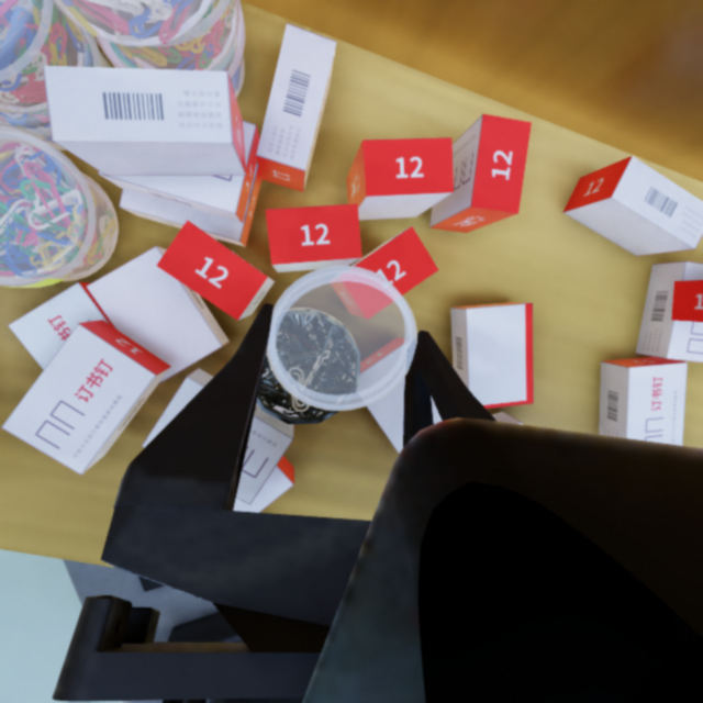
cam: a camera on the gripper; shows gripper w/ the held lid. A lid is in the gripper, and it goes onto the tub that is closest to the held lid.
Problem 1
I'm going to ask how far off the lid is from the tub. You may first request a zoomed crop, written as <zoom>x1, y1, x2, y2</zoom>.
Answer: <zoom>190, 180, 500, 490</zoom>
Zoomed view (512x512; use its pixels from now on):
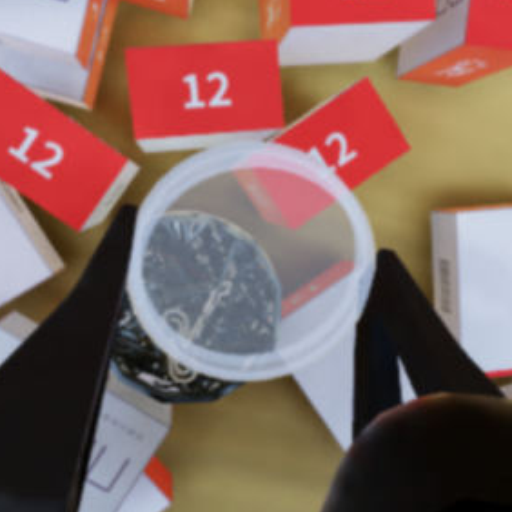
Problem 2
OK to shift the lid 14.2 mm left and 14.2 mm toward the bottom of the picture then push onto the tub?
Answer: Not yet. Swing the lid's rear end 16° toward the top of the picture, pivoting on its leading end. Then make that move, and push it straight on.
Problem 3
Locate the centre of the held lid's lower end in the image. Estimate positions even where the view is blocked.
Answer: (250, 260)
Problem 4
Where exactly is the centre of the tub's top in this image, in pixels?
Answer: (187, 311)
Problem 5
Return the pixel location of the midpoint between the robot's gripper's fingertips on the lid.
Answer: (256, 243)
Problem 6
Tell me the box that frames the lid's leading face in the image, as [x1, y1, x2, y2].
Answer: [128, 141, 367, 364]
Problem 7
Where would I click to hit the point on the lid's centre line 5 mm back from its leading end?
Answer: (252, 269)
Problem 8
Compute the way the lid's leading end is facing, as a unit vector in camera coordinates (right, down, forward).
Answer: [-0.13, -0.40, 0.91]
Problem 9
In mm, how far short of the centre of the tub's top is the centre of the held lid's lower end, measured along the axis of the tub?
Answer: Hard to tell from nearly end-on: probably 13 to 31 mm. A look from the side would help.
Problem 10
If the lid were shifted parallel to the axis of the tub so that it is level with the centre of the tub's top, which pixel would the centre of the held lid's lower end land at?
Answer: (243, 254)
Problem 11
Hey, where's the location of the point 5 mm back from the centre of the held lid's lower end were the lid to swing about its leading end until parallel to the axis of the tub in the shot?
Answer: (252, 263)
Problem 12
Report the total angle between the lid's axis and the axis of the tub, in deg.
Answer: 16°
